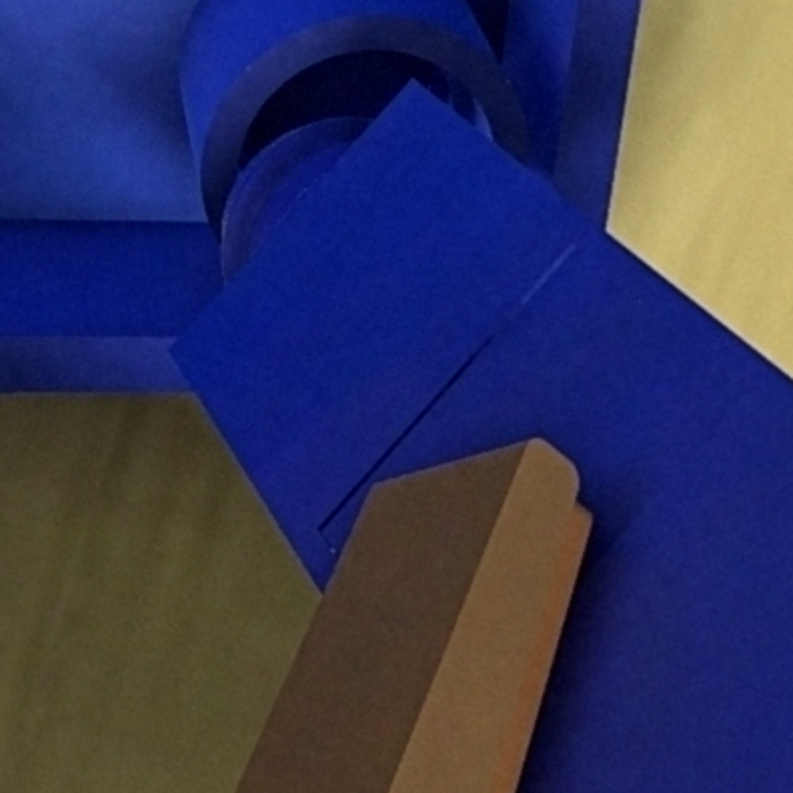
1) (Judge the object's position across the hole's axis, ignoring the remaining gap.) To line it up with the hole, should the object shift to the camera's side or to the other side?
the camera's side
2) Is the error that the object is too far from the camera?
Yes
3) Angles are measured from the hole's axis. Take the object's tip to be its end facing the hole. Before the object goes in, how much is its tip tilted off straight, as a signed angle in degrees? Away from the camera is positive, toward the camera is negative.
+4°
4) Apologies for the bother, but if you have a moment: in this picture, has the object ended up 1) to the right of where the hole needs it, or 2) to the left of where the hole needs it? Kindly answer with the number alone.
2
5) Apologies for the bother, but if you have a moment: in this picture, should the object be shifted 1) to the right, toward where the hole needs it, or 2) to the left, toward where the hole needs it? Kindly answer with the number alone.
1
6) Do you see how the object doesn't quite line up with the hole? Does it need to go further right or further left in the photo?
It needs to go further right.
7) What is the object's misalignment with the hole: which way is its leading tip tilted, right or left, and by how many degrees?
Left, 11 degrees
